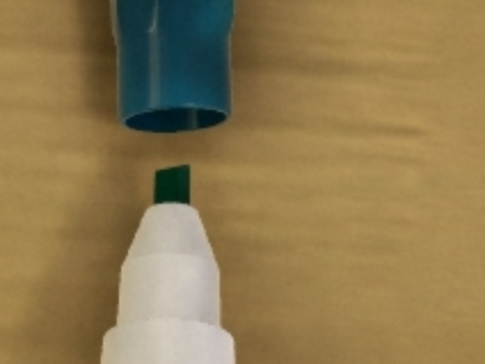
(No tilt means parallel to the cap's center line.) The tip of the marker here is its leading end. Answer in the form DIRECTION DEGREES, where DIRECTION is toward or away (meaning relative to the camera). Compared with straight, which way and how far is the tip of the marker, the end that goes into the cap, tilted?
away 14
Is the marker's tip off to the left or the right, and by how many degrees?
The right, 3°
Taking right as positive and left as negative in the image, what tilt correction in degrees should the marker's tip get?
-3°
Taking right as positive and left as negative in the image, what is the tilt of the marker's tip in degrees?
3°
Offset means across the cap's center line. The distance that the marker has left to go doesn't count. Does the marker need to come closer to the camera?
No.
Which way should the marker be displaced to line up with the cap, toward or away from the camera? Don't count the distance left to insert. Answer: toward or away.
away
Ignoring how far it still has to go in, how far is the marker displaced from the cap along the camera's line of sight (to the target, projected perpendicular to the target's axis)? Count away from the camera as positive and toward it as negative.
-2.7 mm
